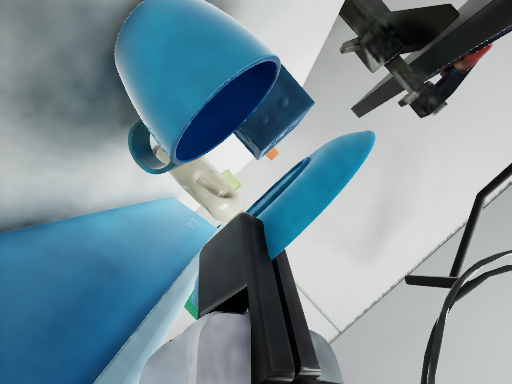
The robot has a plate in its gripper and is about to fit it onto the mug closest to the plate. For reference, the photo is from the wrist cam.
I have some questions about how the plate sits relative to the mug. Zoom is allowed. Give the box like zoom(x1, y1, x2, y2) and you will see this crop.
zoom(70, 0, 380, 310)
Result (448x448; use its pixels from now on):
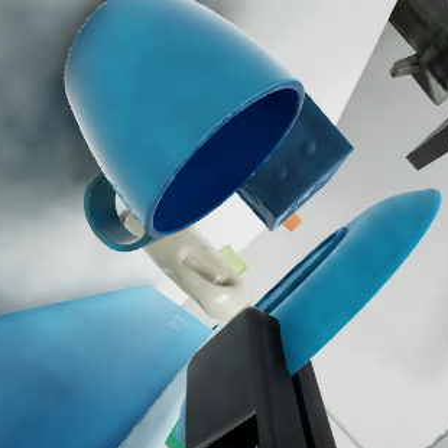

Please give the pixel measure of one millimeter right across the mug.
3.5

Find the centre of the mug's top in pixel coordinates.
[229, 169]

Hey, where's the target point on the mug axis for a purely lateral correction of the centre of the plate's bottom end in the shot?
[310, 259]

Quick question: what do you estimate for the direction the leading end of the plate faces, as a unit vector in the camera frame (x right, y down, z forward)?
[-0.69, -0.72, -0.02]

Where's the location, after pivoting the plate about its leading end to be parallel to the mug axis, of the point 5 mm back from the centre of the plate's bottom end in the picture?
[290, 298]

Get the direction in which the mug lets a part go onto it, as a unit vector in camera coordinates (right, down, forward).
[-0.67, -0.74, -0.03]

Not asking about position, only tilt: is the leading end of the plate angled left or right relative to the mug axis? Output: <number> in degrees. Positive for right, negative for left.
-2

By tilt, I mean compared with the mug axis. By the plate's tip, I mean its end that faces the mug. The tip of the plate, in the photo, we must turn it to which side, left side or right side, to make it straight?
right

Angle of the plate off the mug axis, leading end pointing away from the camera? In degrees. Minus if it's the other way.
1

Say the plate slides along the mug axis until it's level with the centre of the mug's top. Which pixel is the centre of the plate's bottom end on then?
[201, 201]

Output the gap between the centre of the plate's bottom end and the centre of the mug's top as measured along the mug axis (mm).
35 mm

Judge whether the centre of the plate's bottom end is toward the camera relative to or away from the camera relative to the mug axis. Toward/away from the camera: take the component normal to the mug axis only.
away

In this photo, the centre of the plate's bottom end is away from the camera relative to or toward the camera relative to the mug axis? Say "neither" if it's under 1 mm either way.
away

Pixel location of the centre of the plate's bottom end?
[279, 286]

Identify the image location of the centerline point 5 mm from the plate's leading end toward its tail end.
[290, 297]

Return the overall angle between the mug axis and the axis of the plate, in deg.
2 degrees
